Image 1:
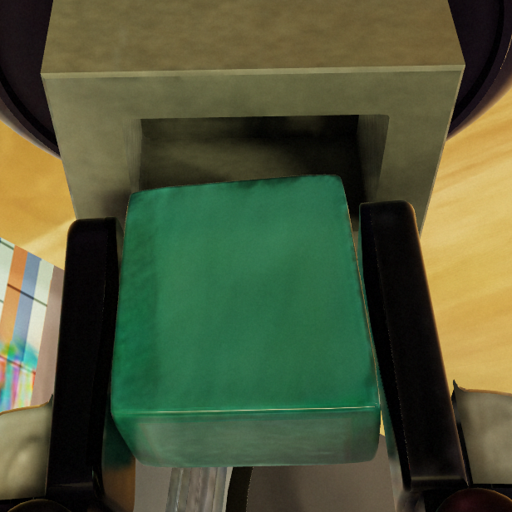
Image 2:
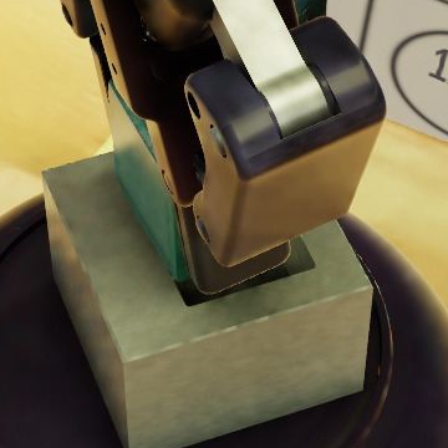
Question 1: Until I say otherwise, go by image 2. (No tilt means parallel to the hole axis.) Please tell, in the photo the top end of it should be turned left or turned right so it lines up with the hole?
right
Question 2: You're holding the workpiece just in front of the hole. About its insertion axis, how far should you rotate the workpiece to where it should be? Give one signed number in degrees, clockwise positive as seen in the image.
+6°
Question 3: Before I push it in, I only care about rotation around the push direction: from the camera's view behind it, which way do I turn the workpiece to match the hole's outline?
Clockwise
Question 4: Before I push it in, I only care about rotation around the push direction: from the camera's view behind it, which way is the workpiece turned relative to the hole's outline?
Counterclockwise
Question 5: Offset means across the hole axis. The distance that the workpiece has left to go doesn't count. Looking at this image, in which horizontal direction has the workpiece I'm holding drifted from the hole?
To the left.
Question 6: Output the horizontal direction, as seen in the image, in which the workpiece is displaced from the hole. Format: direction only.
left
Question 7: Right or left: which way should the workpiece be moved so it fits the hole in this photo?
right
